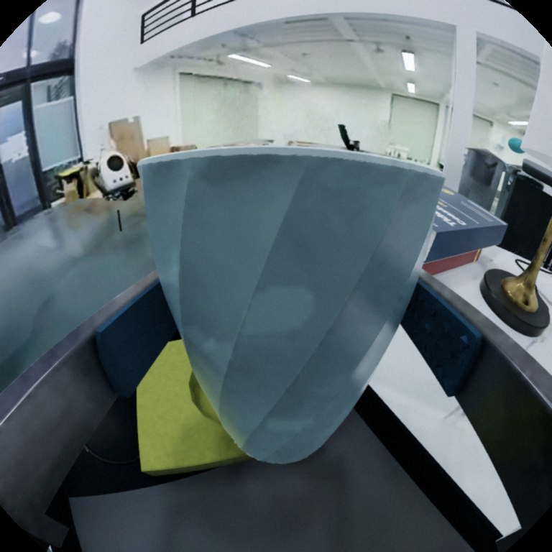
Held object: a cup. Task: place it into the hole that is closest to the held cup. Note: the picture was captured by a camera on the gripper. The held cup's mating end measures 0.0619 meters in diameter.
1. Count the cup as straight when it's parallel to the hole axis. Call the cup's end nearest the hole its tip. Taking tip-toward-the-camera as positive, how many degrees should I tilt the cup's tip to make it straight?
-9 degrees
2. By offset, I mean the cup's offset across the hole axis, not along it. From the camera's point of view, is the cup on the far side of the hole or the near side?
The near side
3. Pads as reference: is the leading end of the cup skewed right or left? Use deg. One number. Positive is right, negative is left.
-3
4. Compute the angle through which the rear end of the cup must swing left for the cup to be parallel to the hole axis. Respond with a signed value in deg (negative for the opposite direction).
2
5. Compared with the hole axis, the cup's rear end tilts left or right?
right
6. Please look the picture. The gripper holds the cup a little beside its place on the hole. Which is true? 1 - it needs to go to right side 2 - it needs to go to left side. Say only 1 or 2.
2
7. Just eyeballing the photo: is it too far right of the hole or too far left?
It's too far right.
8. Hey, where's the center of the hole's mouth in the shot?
(237,380)
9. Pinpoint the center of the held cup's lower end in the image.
(279,416)
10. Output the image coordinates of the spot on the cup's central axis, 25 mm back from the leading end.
(280,391)
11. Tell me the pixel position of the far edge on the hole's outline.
(235,341)
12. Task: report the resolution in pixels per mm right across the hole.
1.6
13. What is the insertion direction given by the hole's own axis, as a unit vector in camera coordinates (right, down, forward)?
[-0.01, 0.80, 0.59]
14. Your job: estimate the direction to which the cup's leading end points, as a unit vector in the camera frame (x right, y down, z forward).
[-0.02, 0.89, 0.45]
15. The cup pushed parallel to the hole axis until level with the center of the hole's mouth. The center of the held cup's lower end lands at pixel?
(278,419)
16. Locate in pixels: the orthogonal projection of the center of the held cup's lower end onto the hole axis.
(236,376)
